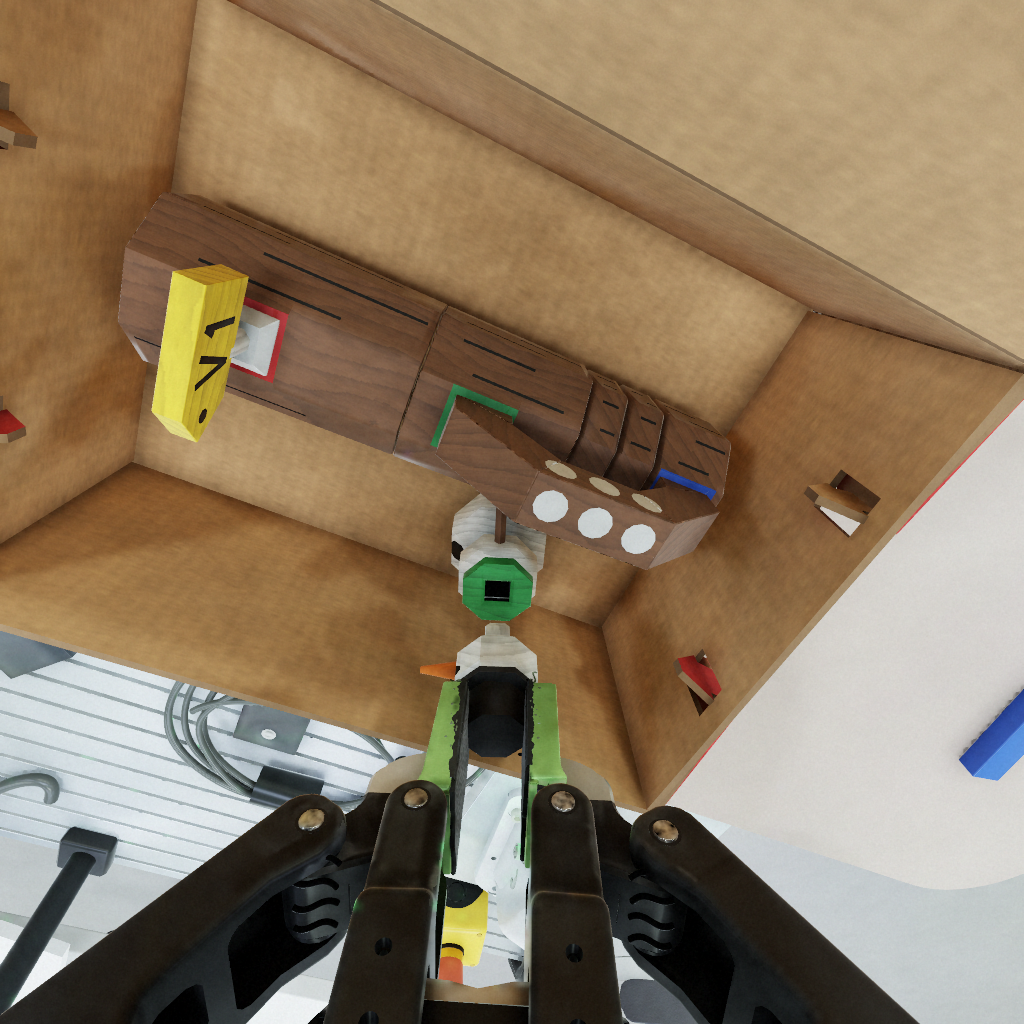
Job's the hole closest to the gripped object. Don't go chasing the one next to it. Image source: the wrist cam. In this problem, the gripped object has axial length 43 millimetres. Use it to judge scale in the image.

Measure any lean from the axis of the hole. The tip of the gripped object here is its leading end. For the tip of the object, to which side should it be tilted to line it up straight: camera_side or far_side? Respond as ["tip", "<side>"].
["tip", "far_side"]
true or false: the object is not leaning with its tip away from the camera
true
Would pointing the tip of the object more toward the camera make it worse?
Yes
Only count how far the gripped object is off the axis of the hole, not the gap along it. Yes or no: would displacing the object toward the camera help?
Yes
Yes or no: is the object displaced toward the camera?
No
